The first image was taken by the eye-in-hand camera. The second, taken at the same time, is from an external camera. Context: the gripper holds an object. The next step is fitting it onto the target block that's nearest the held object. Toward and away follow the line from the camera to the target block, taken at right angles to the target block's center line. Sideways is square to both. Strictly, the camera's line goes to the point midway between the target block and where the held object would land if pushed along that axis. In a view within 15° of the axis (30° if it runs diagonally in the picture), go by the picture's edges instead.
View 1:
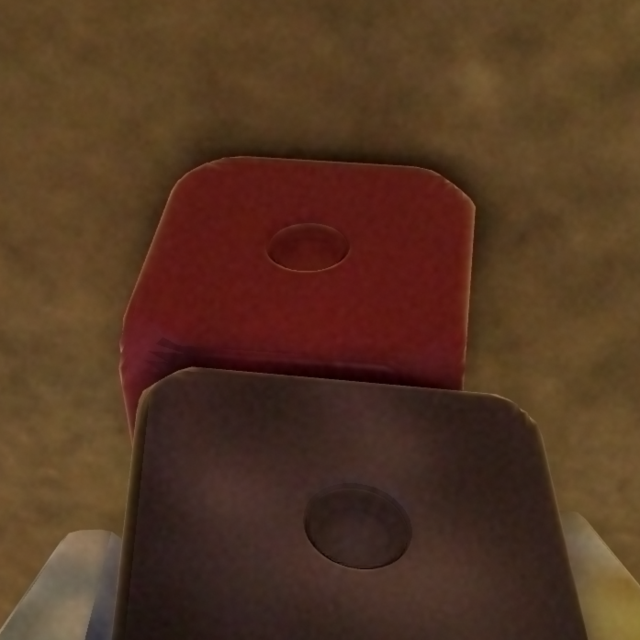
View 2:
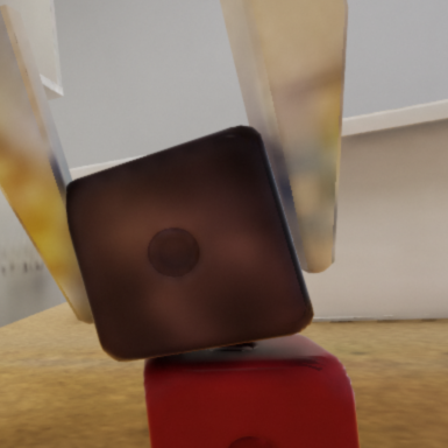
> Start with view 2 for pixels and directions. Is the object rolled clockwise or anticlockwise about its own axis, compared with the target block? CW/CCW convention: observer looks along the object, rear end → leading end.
clockwise
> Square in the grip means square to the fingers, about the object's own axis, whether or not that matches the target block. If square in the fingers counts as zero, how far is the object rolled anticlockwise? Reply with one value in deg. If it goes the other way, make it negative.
-10
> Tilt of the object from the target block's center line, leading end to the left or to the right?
right
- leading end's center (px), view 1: (317, 499)
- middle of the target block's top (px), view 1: (289, 475)
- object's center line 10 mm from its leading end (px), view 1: (320, 583)
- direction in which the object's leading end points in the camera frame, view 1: [-0.05, -0.65, 0.76]
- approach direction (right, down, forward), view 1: [0.11, -0.65, 0.76]
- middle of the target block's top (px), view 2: (229, 346)
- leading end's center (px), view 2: (211, 332)
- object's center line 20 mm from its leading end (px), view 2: (183, 235)
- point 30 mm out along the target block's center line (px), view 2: (213, 194)
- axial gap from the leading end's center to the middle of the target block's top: 0.0030 m
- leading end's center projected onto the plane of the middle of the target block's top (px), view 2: (212, 347)
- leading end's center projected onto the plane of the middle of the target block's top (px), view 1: (321, 476)
